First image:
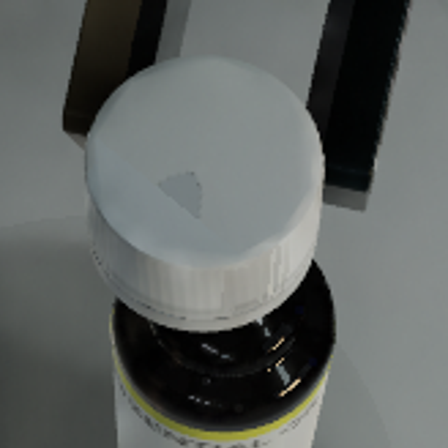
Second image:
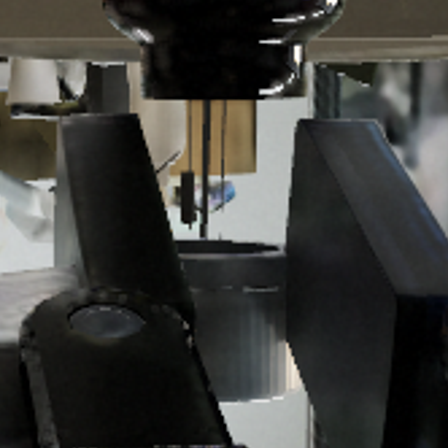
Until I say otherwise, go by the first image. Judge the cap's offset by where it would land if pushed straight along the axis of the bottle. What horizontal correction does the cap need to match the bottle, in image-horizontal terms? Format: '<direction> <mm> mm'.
right 3 mm
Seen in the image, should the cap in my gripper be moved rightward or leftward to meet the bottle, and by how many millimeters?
Rightward, 3 mm
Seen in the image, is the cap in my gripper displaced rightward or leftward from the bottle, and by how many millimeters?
Leftward, 3 mm
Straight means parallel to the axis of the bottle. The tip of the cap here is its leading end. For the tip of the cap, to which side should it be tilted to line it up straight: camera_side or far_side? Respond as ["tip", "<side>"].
["tip", "far_side"]
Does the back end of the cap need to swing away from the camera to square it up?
No
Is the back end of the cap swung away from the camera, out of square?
Yes
